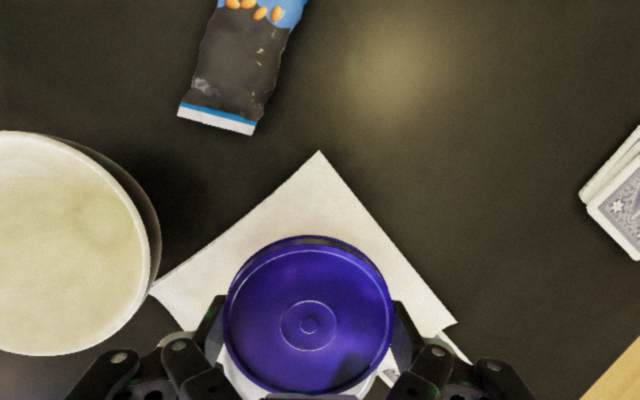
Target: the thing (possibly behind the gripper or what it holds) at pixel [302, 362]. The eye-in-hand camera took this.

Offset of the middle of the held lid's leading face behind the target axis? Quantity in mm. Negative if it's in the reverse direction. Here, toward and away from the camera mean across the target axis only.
-30.8
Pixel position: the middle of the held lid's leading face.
(309, 313)
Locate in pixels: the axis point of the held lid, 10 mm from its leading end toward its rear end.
(309, 324)
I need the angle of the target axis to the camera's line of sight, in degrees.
40 degrees
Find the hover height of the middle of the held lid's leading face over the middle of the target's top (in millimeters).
1.0 mm
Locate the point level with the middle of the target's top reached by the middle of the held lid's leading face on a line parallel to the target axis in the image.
(309, 312)
